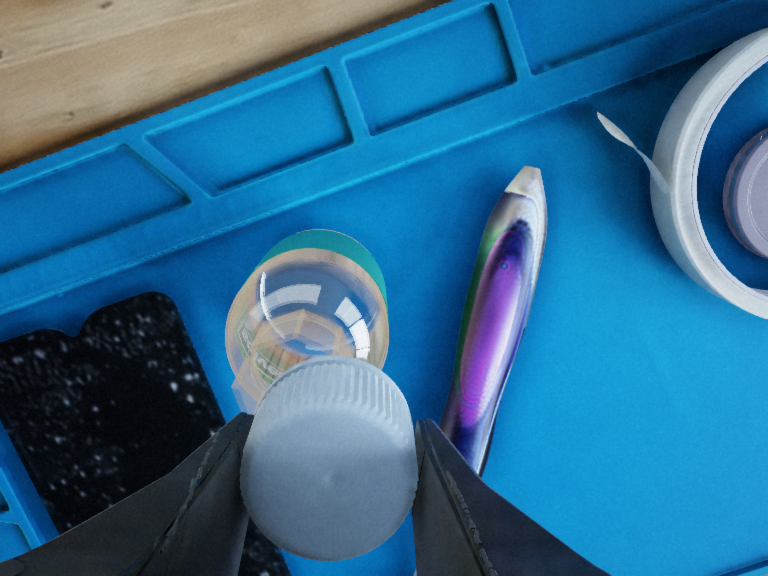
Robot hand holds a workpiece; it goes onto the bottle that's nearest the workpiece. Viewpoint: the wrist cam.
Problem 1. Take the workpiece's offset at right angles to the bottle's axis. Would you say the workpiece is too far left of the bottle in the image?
No
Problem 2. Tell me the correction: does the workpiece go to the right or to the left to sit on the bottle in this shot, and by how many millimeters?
To the left, 10.1 millimeters
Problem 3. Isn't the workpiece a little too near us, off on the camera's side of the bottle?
No
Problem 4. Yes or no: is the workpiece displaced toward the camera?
No
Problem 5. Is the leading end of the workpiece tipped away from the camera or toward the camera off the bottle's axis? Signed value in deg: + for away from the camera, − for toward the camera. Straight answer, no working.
0
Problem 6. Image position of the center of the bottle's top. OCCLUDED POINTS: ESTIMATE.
(292, 390)
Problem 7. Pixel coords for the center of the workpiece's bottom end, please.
(334, 429)
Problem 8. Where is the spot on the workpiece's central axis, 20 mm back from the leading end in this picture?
(329, 475)
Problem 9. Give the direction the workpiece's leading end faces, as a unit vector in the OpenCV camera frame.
[-0.02, -0.22, 0.98]
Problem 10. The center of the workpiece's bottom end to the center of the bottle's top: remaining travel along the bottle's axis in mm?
12.9 mm
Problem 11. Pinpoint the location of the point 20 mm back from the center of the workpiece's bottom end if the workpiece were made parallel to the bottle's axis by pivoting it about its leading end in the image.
(328, 476)
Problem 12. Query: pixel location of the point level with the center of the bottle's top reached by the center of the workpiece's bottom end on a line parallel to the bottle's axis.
(336, 406)
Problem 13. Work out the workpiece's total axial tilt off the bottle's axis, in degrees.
0°
